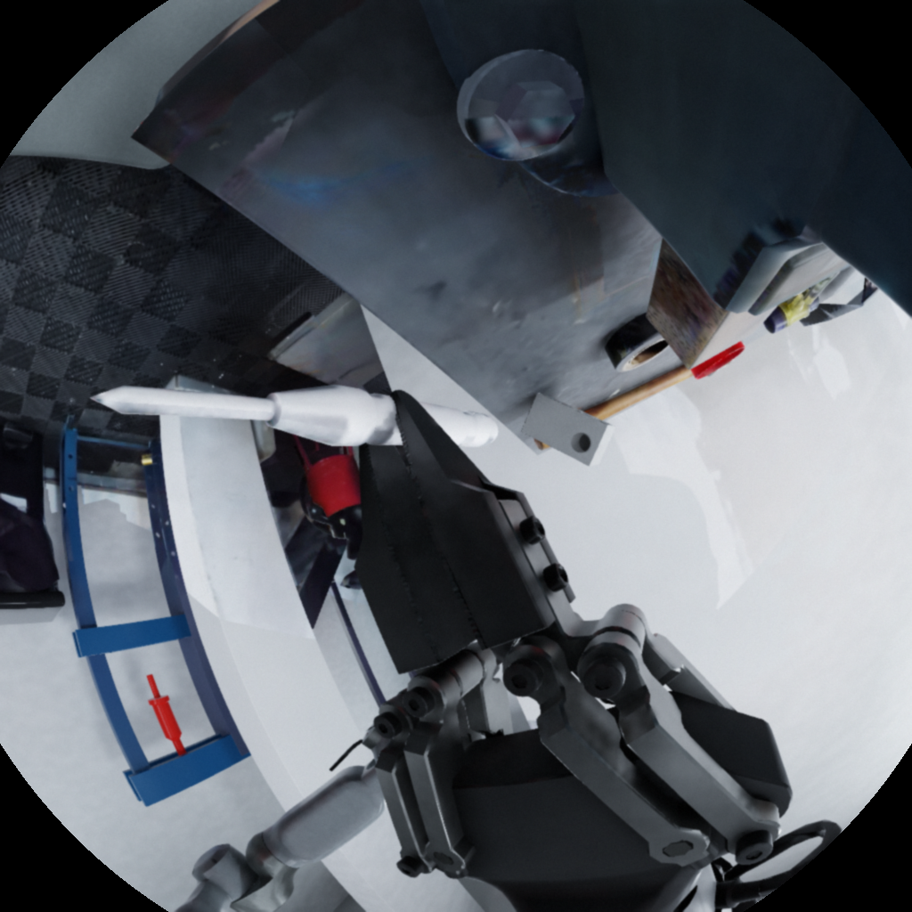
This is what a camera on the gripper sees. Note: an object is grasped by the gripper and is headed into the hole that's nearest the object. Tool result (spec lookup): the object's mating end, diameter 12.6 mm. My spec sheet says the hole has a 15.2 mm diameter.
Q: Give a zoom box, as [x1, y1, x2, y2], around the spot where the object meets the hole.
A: [350, 280, 630, 560]
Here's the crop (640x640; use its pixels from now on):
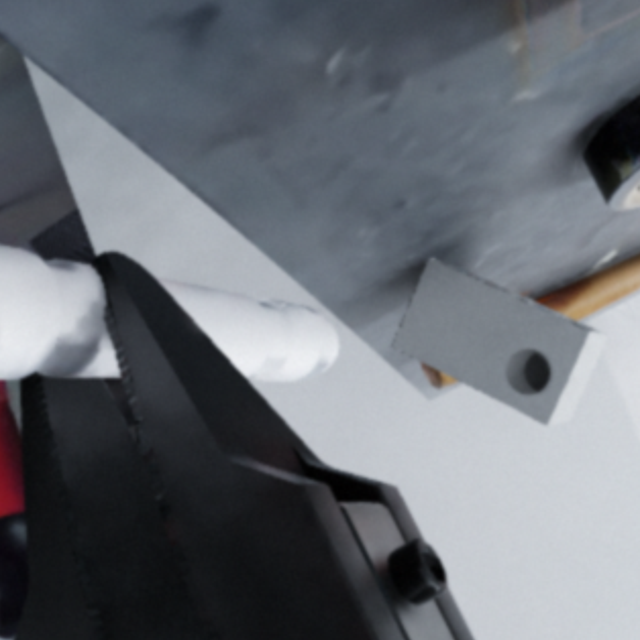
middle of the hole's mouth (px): (527, 371)
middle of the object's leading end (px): (315, 345)
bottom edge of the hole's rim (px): (527, 395)
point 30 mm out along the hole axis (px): (503, 372)
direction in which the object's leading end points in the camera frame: [0.46, -0.02, 0.89]
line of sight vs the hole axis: 14 deg

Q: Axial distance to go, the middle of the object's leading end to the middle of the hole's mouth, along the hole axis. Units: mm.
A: Can't tell exactly from nearly end-on: roughly 131 to 161 mm. A side view would settle it.
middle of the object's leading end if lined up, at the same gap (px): (317, 374)
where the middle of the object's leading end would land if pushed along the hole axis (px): (526, 356)

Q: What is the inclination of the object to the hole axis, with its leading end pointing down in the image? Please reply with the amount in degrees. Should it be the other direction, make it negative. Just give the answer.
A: 1

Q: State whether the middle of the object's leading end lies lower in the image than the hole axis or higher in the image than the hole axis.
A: higher

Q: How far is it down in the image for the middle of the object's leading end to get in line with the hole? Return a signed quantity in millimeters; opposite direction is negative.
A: 5.0

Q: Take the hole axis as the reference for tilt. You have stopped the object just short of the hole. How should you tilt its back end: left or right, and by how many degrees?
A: Left, 6°

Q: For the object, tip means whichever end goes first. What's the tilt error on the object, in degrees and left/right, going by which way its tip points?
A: 6° left
